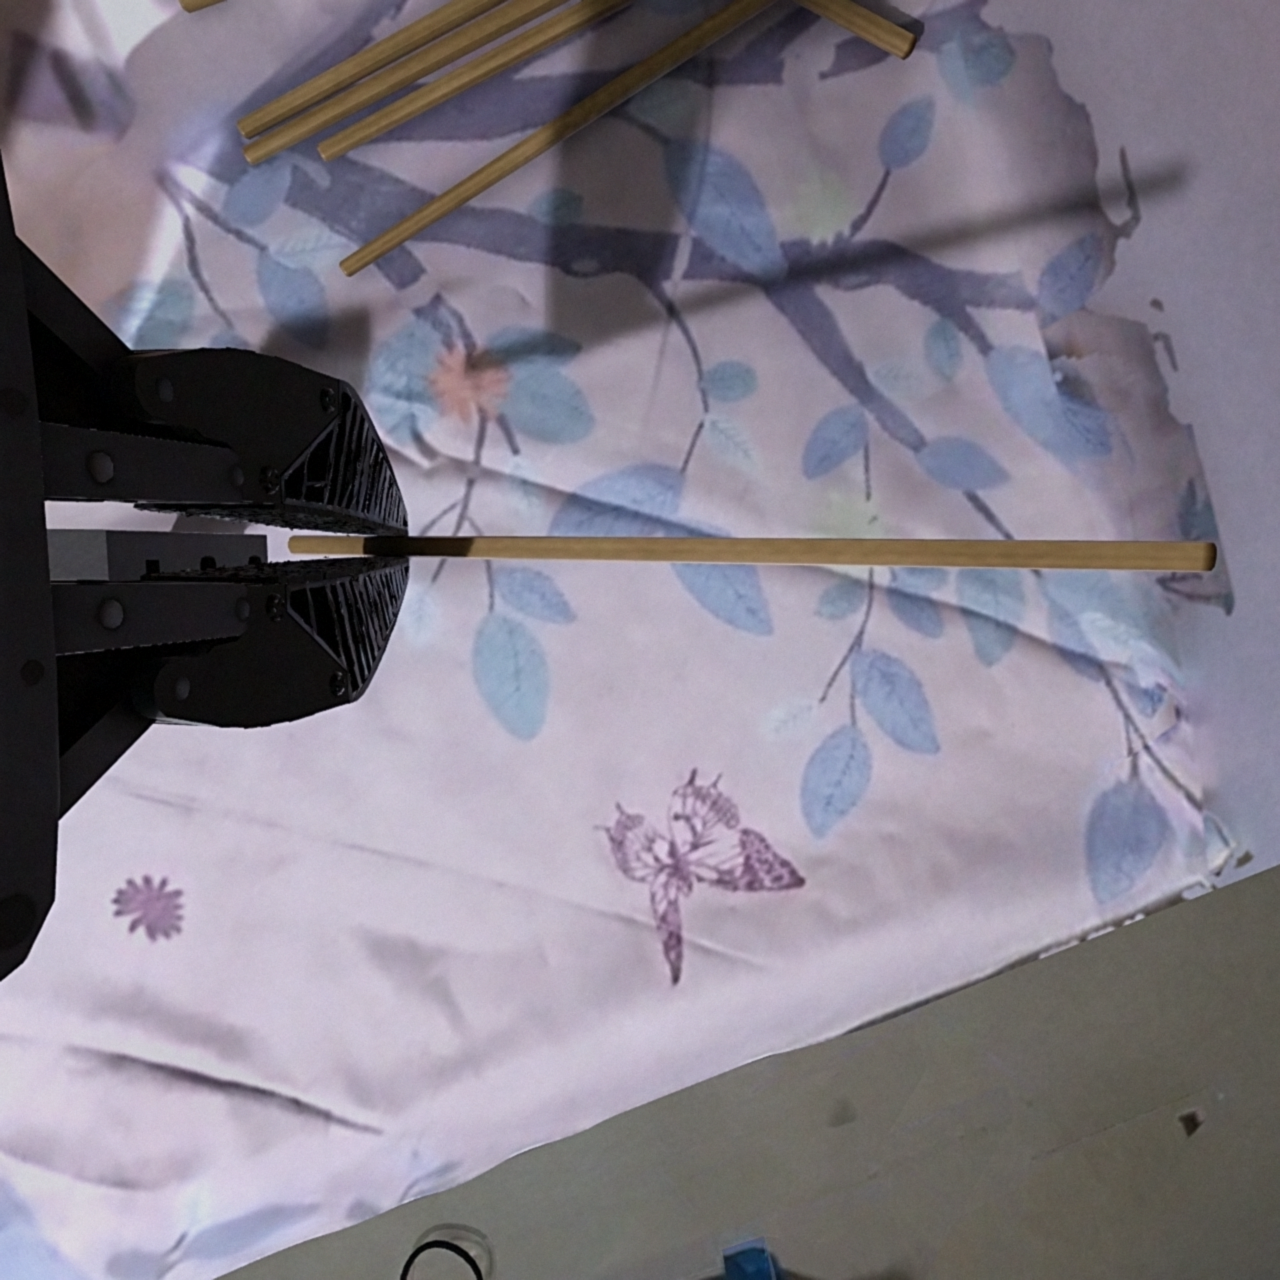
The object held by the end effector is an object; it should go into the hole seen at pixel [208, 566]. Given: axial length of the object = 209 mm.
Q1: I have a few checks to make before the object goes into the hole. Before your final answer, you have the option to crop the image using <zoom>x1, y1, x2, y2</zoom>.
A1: <zoom>50, 350, 390, 690</zoom>
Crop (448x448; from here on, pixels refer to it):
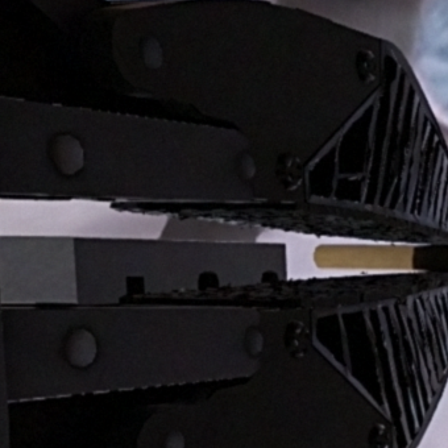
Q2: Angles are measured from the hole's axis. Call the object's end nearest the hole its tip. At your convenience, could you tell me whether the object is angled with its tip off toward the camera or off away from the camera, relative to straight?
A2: Away
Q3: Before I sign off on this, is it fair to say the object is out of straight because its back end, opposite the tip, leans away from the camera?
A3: No
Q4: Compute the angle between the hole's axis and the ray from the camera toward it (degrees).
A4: 50.3
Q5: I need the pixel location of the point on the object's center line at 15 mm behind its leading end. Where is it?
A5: (383, 257)
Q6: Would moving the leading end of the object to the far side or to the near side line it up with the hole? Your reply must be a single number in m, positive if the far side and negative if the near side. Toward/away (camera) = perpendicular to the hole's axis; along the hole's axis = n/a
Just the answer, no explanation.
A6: 0.0065
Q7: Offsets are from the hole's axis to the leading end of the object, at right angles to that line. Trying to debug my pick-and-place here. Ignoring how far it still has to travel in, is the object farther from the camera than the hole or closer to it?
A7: Closer
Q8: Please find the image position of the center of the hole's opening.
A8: (208, 285)
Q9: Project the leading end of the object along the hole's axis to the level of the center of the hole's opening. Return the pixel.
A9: (184, 254)
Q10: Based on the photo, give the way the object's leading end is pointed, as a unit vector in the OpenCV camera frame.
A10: [-0.96, -0.04, 0.27]
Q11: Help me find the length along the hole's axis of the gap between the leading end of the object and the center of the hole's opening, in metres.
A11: 0.0309
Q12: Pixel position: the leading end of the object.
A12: (319, 257)
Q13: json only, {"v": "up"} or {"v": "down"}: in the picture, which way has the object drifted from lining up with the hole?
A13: {"v": "up"}
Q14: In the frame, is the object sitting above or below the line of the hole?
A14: Above
